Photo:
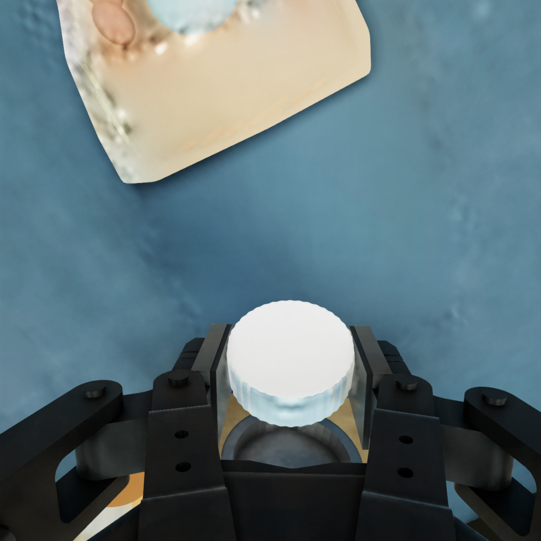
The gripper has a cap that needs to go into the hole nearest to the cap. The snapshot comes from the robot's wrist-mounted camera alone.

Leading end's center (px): (290, 372)
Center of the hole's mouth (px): (292, 461)
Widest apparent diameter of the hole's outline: 122 px
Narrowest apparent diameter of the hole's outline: 101 px
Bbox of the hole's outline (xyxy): [232, 415, 352, 518]
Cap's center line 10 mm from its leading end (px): (290, 352)
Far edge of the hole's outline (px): (300, 416)
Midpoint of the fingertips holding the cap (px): (289, 358)
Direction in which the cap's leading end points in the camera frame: [0.02, 0.75, 0.66]
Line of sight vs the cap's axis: 37°
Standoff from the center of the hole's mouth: 38.1 mm
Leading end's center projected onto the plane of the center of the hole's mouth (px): (276, 451)
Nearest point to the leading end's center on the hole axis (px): (308, 381)
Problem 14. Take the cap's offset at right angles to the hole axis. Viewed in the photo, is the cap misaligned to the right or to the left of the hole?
Left
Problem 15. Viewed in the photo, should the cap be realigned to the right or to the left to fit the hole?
Right
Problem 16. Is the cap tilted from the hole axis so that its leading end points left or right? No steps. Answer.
Right
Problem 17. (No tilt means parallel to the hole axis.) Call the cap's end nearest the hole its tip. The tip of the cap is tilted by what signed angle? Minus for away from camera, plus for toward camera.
-12°
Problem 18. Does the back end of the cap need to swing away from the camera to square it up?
Yes
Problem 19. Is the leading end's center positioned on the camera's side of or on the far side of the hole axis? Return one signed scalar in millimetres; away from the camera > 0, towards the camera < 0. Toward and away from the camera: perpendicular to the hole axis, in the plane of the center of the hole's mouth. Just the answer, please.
2.5
